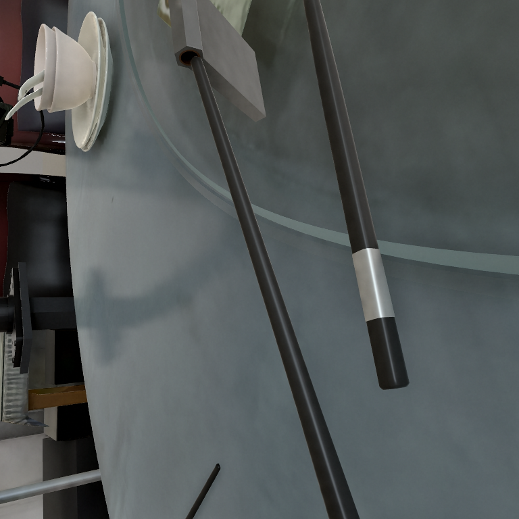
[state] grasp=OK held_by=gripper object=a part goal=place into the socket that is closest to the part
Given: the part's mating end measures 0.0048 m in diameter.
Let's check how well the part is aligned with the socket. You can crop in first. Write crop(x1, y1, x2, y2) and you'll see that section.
crop(140, 10, 250, 120)
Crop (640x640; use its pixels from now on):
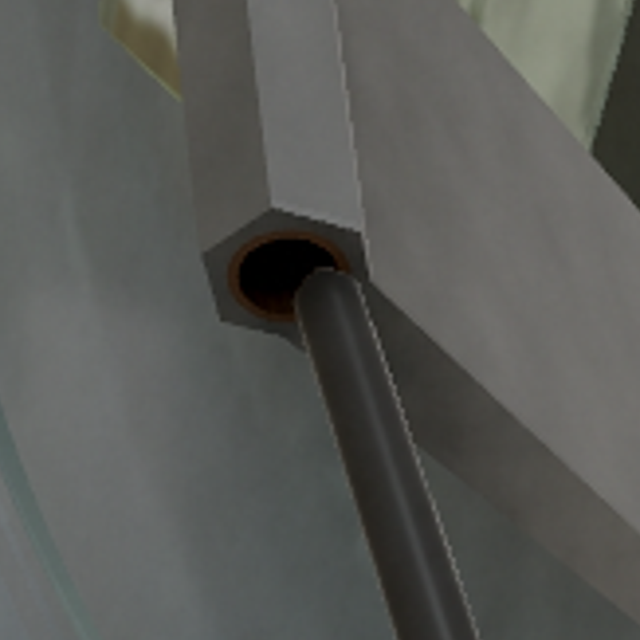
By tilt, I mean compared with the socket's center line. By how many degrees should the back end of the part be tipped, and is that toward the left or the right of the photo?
8.6°, toward the left.
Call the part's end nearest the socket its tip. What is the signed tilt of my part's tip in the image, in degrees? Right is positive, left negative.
-8.6°
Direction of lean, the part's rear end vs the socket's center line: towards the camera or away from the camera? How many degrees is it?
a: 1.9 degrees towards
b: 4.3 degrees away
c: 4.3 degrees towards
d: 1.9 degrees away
a
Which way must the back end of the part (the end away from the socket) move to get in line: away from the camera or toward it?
Away from the camera
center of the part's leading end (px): [323, 286]
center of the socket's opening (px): [289, 277]
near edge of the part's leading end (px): [320, 259]
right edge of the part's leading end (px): [357, 279]
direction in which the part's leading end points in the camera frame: [-0.29, -0.91, 0.30]
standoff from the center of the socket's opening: 1.1 mm
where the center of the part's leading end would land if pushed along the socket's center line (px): [321, 273]
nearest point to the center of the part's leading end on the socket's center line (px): [291, 290]
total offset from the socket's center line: 2.1 mm
